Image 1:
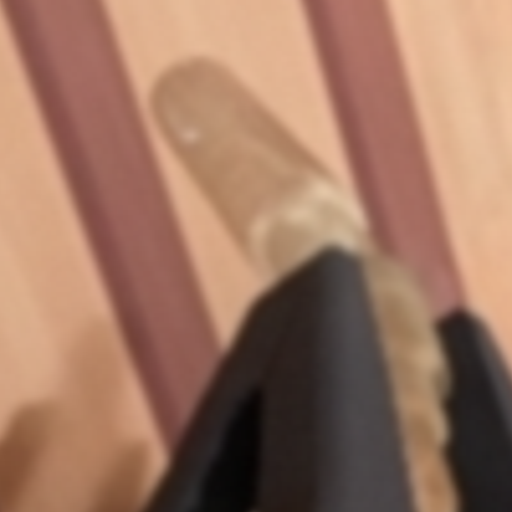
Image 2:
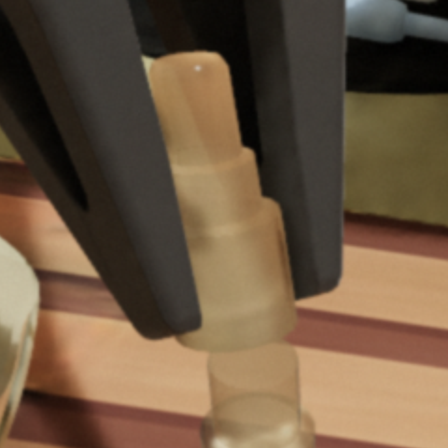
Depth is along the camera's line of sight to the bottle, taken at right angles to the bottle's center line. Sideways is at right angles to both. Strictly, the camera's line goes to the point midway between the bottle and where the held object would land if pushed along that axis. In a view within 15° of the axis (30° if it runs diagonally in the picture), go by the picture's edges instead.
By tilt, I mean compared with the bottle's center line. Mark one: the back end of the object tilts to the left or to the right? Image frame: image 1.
left
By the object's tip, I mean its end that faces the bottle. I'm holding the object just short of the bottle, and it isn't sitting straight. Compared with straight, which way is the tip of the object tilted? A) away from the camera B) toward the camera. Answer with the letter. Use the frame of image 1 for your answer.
B
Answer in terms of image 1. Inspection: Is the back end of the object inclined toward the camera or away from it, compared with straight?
The back end is inclined 6° away from the camera.
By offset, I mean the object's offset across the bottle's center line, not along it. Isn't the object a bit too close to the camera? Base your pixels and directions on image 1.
No
